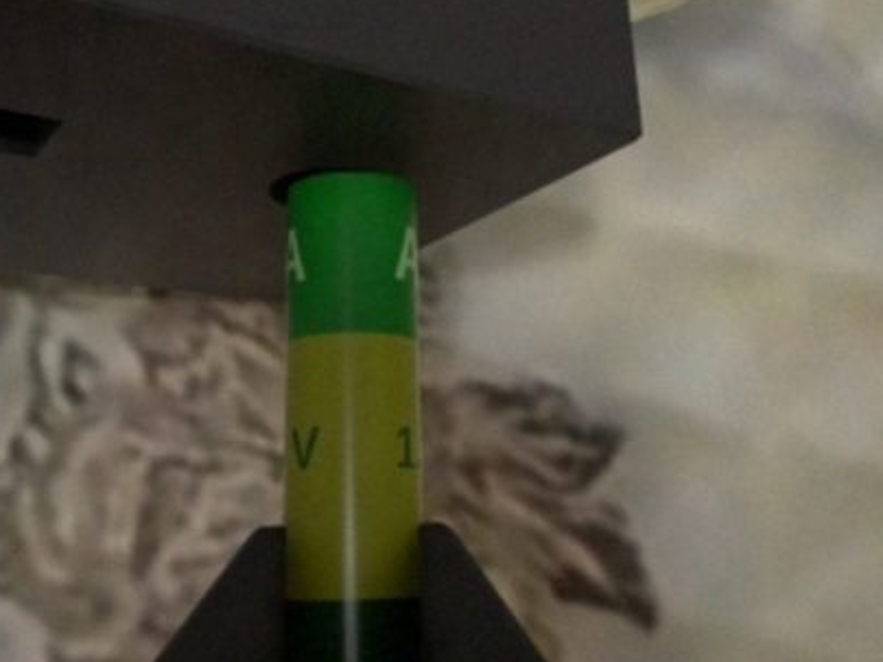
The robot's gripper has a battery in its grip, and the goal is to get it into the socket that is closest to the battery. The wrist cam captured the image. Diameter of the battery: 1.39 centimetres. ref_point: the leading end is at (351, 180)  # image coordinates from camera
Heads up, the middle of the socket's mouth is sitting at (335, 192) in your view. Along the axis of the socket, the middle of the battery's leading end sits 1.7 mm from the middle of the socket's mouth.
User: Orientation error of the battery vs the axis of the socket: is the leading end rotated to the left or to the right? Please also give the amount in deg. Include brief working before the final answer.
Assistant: Leading end at (351, 180)
30 mm back along its center line: (352, 459)
If it were straight, that would be at (354, 458)
The difference has a component of 1.7 px to the left
At about 9.89 px/mm, that's 1.7 / 9.89 = 0.2 mm
Its tail end leans asin(0.2 / 30) = 0° that way
Answer: 0 degrees

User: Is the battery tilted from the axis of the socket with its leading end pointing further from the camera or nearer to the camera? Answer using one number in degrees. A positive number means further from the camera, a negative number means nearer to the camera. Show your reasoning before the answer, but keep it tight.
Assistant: If it were straight, the battery would be seen about 69° from end-on
It's seen about 71° from end-on
Its tail end leans 71 - 69 = 2° further from the camera, so its leading end points nearer to the camera
Answer: -2

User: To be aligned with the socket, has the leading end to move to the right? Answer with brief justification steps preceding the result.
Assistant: Leading end at (351, 180), socket at (335, 192)
Gap along the axis ≈ 1.7 mm
Pushed straight in, it lands at (351, 166)
Its miss has a component of 16.5 px to the right
Scale that way ≈ 8.78 px/mm
Offset = 16.5 / 8.78 = 1.9 mm
Answer: No

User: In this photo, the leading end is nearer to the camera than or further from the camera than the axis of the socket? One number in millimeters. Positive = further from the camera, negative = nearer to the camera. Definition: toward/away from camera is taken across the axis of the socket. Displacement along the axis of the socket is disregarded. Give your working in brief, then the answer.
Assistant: Leading end at (351, 180), socket at (335, 192)
Gap along the axis ≈ 1.7 mm
Pushed straight in, it lands at (351, 166)
Its miss has a component of 25.5 px nearer to the camera
Scale that way ≈ 3.13 px/mm
Offset = 25.5 / 3.13 = 8.1 mm
Answer: -8.1

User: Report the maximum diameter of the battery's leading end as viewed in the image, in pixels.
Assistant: 127 px

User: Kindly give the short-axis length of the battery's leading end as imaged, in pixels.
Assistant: 41 px

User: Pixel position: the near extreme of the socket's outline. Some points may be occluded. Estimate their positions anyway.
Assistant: (334, 167)

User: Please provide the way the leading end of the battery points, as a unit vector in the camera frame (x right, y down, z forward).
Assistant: [-0.02, -0.95, 0.31]
